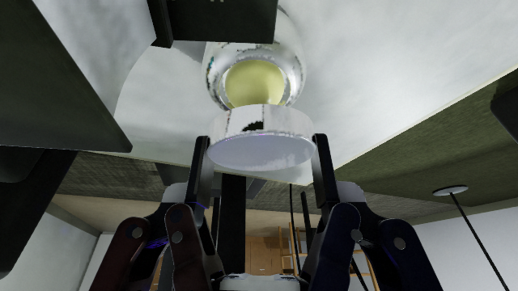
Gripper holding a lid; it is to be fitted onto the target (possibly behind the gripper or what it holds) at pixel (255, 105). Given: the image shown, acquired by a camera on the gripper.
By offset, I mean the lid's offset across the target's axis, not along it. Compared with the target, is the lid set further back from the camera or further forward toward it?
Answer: Further back

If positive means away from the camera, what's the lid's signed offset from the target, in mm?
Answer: +3.6 mm

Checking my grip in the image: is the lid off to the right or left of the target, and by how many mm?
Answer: Right, 3.3 mm

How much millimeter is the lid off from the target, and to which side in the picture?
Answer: 3.3 mm to the right

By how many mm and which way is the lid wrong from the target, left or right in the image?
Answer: 3.3 mm right

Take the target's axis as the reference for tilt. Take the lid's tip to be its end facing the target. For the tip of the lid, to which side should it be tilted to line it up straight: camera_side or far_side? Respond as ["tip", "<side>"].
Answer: ["tip", "far_side"]

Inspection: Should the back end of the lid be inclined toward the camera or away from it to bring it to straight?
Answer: The back end should be inclined 9° toward the camera.

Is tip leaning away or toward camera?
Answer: toward
